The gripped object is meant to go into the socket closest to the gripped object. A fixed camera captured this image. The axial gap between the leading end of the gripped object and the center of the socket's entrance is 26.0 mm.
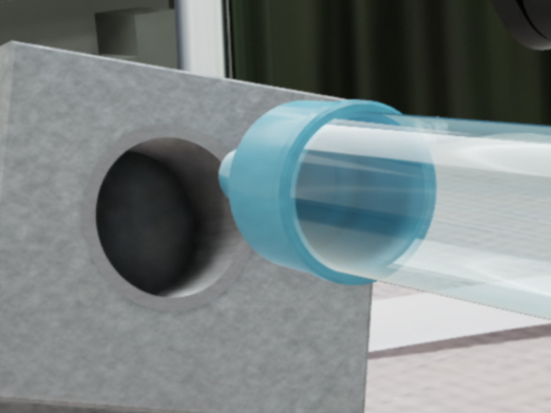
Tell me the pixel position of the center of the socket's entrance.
[171, 217]
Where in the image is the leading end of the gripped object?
[240, 175]
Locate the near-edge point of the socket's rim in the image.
[97, 232]
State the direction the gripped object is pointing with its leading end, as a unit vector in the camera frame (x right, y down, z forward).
[-0.51, -0.07, 0.86]
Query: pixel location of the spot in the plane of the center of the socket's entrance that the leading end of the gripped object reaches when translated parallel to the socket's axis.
[189, 186]
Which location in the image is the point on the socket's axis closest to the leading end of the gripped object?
[221, 207]
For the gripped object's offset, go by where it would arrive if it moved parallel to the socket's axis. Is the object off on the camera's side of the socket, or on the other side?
the other side
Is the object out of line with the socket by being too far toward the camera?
No
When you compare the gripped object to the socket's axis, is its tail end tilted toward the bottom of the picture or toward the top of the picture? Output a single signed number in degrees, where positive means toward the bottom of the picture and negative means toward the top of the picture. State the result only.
10
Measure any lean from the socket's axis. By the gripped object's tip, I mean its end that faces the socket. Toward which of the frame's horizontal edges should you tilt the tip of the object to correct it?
Toward the bottom edge
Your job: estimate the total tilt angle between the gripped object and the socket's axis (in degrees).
10°
